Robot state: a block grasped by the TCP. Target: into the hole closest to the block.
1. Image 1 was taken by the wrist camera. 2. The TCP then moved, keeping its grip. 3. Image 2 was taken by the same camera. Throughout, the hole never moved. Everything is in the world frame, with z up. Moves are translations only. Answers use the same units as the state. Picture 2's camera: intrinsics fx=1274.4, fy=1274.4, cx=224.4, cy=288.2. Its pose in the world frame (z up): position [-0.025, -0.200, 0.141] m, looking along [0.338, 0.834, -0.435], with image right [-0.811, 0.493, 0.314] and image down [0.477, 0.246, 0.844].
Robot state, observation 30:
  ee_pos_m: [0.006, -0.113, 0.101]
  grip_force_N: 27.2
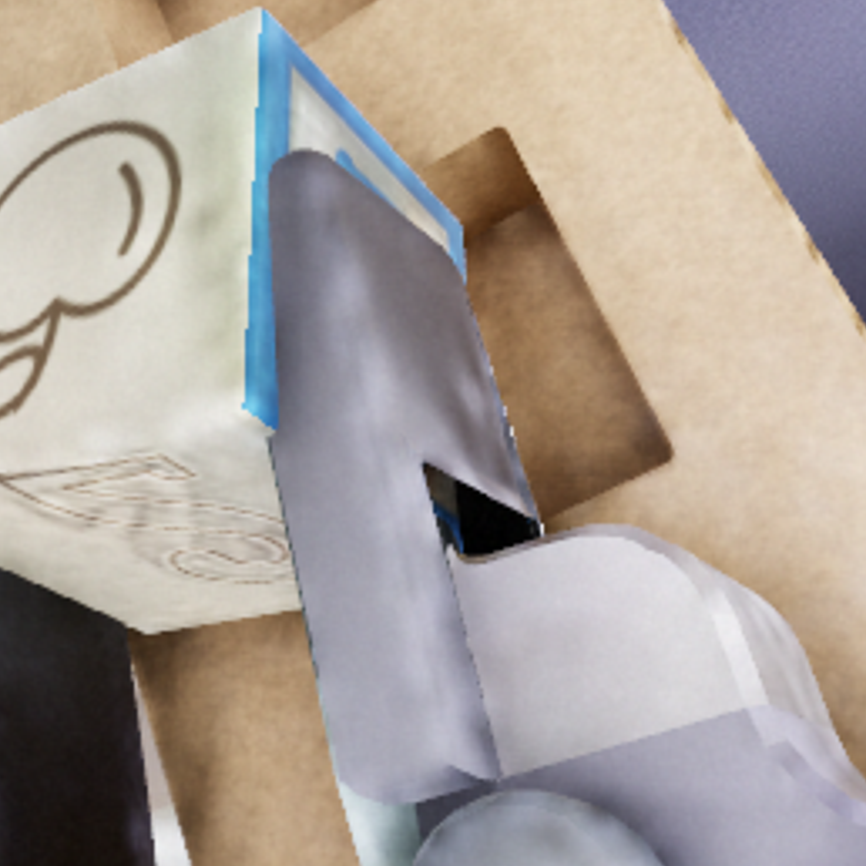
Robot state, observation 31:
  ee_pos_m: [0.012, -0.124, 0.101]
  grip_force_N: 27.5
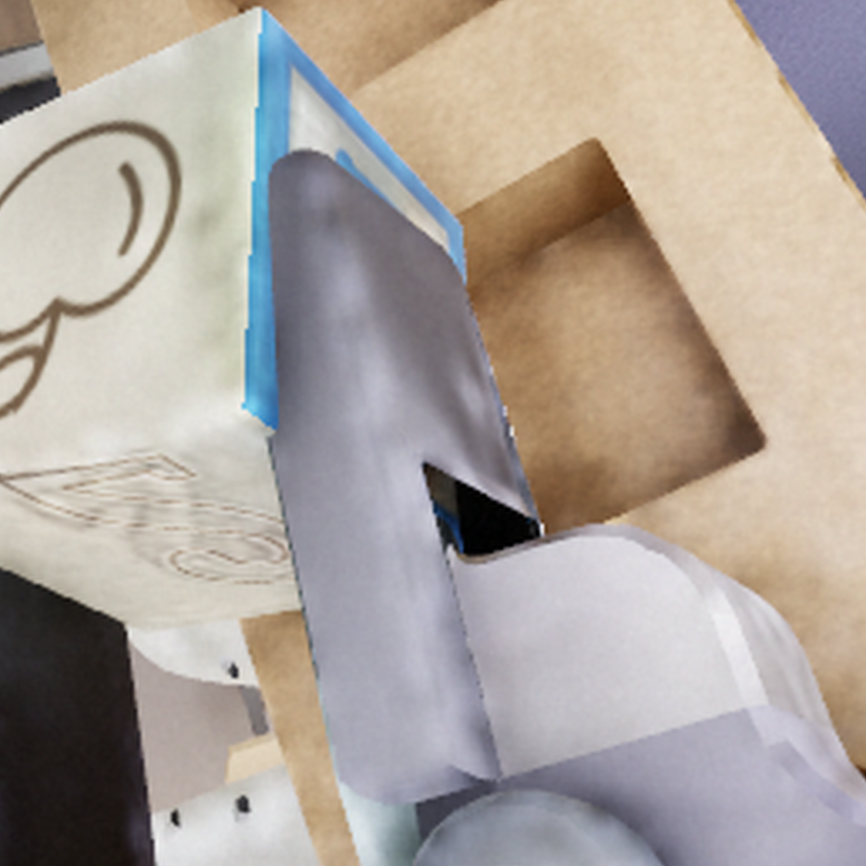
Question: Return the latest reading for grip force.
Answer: 27.5 N
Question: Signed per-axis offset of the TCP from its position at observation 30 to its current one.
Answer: [0.006, -0.011, 0.000]
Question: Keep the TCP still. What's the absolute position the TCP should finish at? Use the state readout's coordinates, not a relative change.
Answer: [0.012, -0.124, 0.101]
